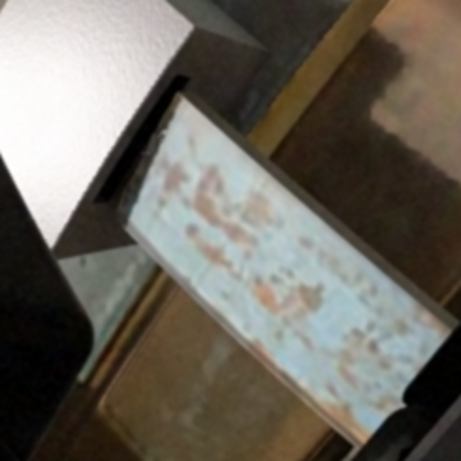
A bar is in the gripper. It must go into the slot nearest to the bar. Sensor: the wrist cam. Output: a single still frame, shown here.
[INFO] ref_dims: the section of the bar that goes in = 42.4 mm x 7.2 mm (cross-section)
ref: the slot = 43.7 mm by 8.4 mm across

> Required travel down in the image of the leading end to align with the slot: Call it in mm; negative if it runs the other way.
-0.7

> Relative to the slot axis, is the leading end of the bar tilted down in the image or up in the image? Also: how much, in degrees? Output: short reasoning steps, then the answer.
Leading end at (147, 153)
50 mm back along its center line: (274, 273)
If it were straight, that would be at (276, 276)
The difference has a component of 1.0 px up in the image
At about 3.91 px/mm, that's 1.0 / 3.91 = 0.3 mm
Its back end leans asin(0.3 / 50) = 0° that way
Answer: 0°

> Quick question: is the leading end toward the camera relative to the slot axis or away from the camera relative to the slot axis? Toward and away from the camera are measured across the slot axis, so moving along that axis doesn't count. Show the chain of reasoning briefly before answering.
Leading end at (147, 153), slot at (139, 141)
Gap along the axis ≈ 2.7 mm
Pushed straight in, it lands at (141, 147)
Its miss has a component of 6.3 px away from the camera
Scale that way ≈ 1.59 px/mm
Offset = 6.3 / 1.59 = 4.0 mm
Answer: away

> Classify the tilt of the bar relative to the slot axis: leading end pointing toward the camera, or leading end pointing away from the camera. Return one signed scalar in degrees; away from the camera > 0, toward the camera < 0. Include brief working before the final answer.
If it were straight, the bar would be seen about 65° from end-on
It's seen about 60° from end-on
Its back end leans 65 - 60 = 5° toward the camera, so its leading end points away from the camera
Answer: 5

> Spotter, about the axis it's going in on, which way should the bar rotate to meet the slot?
Clockwise

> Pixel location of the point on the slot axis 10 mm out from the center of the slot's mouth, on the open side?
(162, 164)

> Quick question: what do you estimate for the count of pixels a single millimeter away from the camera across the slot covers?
1.6

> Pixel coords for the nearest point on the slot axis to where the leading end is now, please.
(145, 147)
